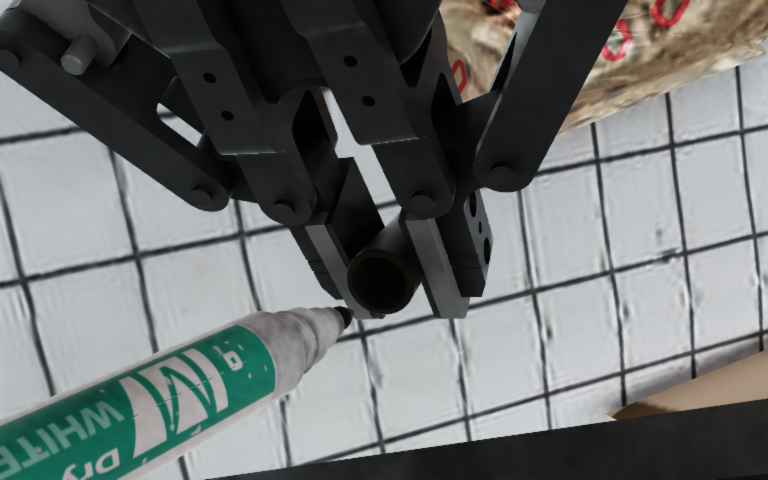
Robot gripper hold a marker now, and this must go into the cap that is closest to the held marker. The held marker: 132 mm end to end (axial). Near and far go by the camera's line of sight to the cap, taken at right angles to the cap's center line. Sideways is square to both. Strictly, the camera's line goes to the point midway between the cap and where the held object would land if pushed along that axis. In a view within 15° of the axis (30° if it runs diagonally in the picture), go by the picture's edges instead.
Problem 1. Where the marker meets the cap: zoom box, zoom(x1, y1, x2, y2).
zoom(240, 230, 440, 430)
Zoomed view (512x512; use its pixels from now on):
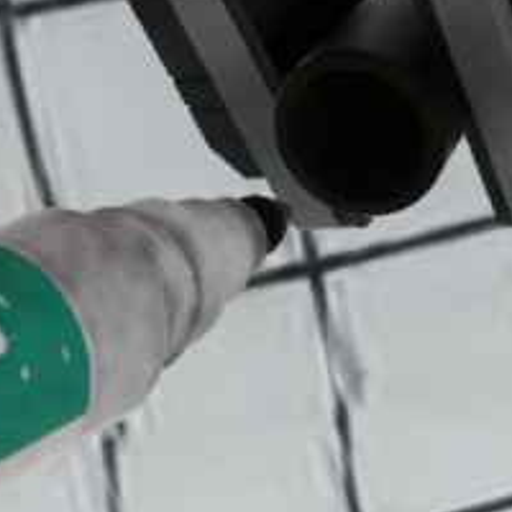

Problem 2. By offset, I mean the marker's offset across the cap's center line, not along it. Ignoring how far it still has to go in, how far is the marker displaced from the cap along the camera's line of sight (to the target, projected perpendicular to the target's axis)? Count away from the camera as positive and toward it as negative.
-2.3 mm

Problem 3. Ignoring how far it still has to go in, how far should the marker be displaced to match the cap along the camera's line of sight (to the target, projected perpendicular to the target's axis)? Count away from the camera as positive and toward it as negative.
+2.3 mm

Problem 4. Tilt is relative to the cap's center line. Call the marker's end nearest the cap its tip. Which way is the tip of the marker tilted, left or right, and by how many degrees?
Right, 14 degrees

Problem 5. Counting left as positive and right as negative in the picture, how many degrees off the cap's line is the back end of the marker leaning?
14°

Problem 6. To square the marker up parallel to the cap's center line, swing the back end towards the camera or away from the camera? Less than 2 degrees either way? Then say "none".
none

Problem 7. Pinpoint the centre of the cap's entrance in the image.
(356, 137)

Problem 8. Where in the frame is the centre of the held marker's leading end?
(285, 210)

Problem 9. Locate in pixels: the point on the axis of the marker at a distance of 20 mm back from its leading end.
(141, 282)

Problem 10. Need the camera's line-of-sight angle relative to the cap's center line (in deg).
31

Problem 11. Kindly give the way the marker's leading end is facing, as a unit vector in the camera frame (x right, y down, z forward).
[0.49, -0.19, 0.85]

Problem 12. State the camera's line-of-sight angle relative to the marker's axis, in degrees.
36

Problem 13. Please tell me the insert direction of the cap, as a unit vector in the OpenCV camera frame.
[0.31, -0.37, 0.87]
